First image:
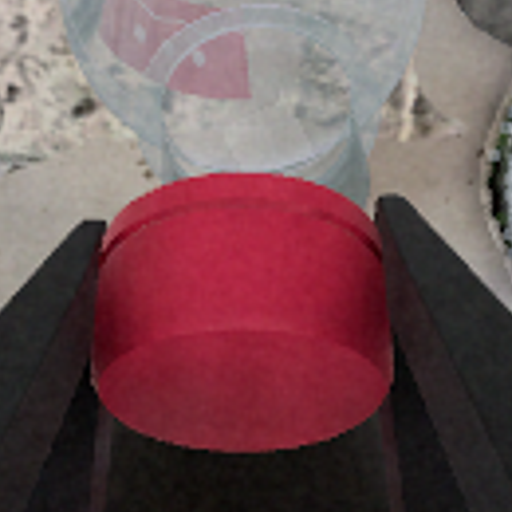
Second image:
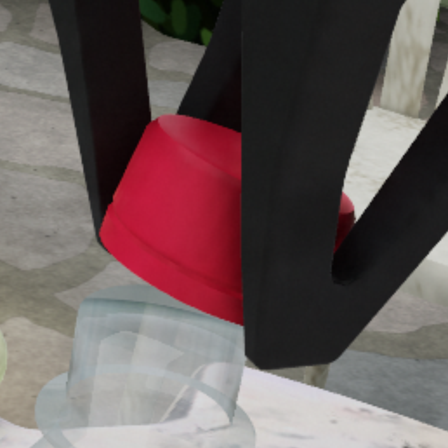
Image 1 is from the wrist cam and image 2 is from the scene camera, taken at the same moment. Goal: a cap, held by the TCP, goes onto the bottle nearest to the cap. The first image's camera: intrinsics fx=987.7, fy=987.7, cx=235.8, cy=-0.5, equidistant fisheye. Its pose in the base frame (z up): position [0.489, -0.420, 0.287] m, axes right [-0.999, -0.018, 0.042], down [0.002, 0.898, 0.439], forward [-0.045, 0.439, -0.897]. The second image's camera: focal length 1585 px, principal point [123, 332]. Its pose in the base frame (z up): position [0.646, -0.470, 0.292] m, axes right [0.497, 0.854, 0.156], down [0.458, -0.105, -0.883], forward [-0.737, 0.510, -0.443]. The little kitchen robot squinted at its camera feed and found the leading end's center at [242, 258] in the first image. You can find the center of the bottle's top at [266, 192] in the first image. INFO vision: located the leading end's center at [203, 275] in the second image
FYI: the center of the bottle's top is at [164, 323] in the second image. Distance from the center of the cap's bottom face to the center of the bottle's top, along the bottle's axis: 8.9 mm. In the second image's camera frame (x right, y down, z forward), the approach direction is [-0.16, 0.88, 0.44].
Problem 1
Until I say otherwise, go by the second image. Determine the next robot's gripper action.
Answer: Swing the cap's rear end 14° left and 7° toward the camera, pivoting on its leading end. Move the cap 4 mm left. Then slide it straight on.
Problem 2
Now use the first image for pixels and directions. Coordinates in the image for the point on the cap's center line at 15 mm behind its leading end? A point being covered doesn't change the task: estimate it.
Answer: [242, 375]
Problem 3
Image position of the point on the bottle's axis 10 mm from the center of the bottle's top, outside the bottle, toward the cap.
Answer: [272, 245]
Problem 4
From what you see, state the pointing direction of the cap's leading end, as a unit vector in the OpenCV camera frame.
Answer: [0.01, -0.66, 0.75]
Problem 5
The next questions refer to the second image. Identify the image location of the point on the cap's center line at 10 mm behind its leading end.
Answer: [232, 212]
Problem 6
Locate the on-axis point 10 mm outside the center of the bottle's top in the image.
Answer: [176, 260]
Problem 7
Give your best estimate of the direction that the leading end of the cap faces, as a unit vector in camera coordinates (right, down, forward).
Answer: [-0.40, 0.86, 0.32]
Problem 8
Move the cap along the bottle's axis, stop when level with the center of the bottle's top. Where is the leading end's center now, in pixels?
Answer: [192, 331]
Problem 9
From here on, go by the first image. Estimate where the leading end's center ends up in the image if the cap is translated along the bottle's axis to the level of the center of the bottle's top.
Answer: [238, 210]
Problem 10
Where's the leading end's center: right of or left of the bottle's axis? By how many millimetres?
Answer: left, 3 mm
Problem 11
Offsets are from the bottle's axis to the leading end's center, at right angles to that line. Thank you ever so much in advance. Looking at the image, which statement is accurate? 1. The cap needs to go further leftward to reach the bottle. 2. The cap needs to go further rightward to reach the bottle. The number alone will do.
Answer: 2
